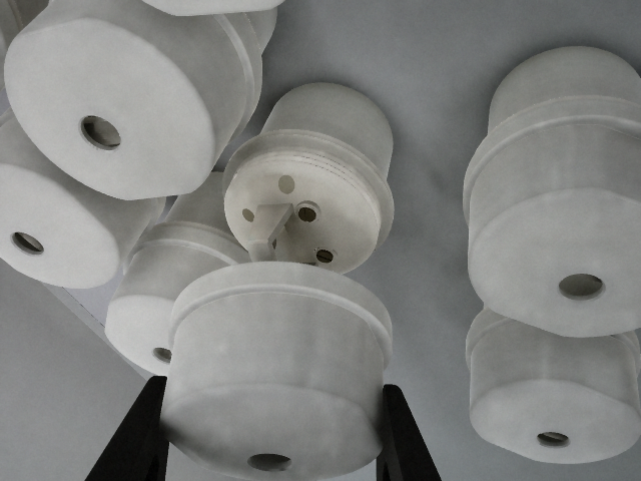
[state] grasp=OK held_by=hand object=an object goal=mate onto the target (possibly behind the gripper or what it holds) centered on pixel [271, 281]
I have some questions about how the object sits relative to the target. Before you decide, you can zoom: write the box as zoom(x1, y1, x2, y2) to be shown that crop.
zoom(90, 121, 450, 481)
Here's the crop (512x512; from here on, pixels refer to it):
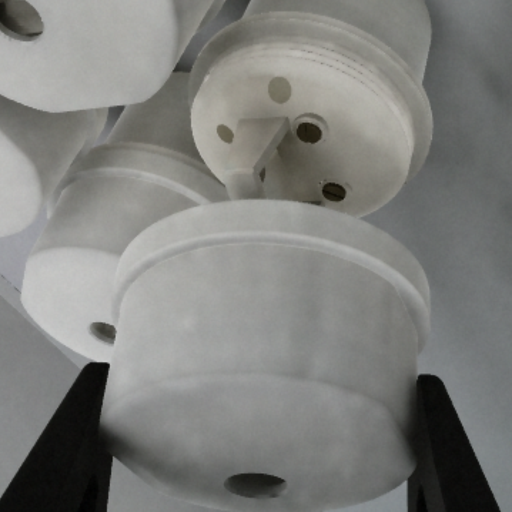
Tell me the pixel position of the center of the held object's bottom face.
[273, 296]
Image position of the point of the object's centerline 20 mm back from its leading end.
[263, 410]
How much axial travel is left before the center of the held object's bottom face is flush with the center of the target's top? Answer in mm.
14 mm
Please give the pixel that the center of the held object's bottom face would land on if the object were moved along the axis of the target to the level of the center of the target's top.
[294, 230]
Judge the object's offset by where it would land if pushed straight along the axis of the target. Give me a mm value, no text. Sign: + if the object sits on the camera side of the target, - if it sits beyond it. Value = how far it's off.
3
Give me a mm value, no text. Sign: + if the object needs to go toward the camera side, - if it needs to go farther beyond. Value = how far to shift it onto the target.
-3
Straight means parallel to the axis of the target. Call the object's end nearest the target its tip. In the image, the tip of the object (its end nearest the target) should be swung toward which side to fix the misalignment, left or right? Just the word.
right
